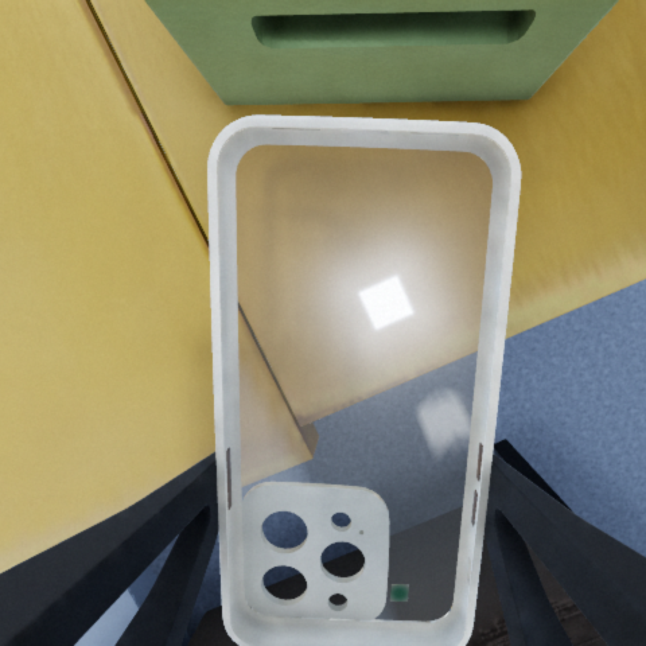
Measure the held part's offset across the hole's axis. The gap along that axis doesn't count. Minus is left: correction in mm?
7.1 mm
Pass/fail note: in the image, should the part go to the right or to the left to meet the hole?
To the right
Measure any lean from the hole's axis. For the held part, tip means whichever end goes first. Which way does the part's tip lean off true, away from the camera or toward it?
Toward
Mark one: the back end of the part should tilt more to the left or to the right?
right
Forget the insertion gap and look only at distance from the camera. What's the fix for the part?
Move it away from the camera.
